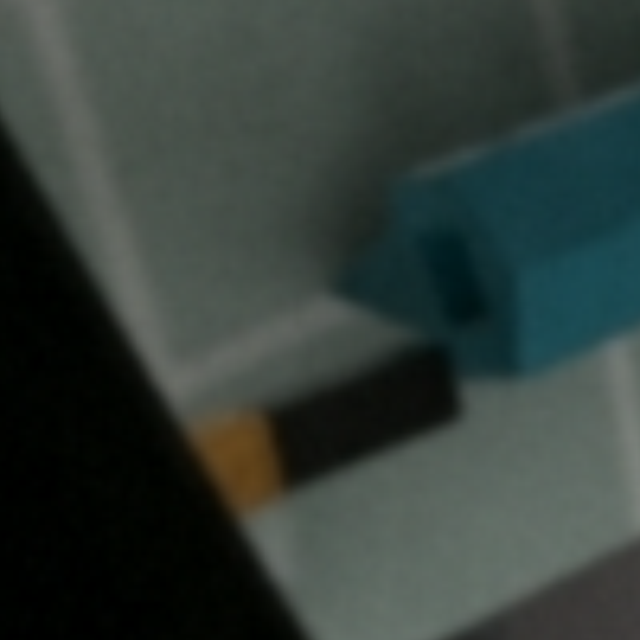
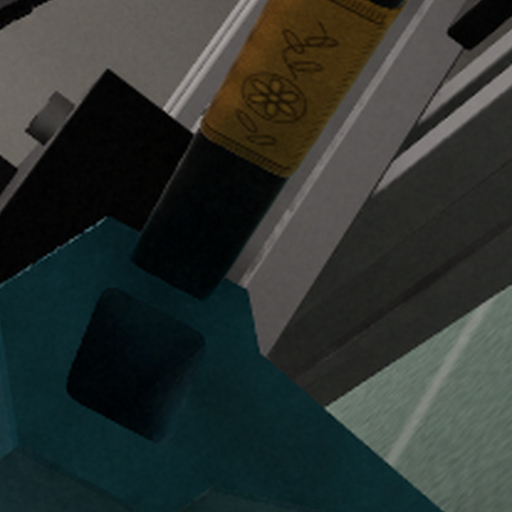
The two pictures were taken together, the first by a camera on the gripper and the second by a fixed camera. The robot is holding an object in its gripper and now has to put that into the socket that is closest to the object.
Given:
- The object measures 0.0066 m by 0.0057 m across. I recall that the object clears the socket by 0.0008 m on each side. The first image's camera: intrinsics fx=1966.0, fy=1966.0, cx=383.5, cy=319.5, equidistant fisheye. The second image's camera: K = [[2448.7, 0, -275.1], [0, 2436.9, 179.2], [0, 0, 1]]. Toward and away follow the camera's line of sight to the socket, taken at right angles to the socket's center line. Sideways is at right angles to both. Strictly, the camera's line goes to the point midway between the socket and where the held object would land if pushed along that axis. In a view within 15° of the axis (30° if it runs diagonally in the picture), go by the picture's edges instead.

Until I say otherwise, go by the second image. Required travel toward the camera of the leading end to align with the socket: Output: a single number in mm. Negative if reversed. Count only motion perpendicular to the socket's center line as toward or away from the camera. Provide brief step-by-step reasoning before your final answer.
The second image: leading end at (186, 246), socket at (136, 364)
The first image: leading end at (440, 378), socket at (454, 280)
Let g be the gap along the axis, d the offset away from the second image's camera, and s the offset downward in the second image
s ≈ -3.5 mm
In the second image it looks 6.8 mm out along the axis: 0.52 g + 0.85 d + 0.02 s = 6.8
In the first image it looks 3.9 mm out along the axis: 0.89 g + 0.25 d + 0.39 s = 3.9
Solving: g = 4.4 mm, d = 5.4 mm
Answer: 5.4

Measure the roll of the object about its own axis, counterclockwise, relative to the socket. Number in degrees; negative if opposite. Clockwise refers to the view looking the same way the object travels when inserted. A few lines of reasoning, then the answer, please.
Across its leading end, its midline runs from (145, 223) to (228, 268)
Matched to the socket, that would run from (143, 227) to (230, 264)
So it's rolled about 6° clockwise
Answer: -6

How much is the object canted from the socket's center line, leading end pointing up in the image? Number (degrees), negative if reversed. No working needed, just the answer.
-8

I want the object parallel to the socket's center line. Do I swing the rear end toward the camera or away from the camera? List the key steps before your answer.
Leading end at (186, 246)
20 mm back along its center line: (278, 93)
If it were straight, that would be at (348, 103)
The difference has a component of 41.0 px toward the camera
At about 15.25 px/mm, that's 41.0 / 15.25 = 2.7 mm
Its rear end leans asin(2.7 / 20) = 8° that way, so its leading end points away from the camera
Answer: Away
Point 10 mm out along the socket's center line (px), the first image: (344, 326)
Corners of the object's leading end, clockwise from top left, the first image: (408, 337), (454, 338), (472, 420), (426, 416)
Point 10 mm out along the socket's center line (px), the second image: (208, 306)
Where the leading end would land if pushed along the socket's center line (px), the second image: (156, 272)
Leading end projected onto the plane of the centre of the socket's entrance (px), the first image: (487, 357)

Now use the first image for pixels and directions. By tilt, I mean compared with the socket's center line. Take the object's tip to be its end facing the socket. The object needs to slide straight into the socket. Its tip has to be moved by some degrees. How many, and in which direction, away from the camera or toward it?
11 degrees, toward the camera.

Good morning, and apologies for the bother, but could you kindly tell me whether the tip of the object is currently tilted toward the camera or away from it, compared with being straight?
Away
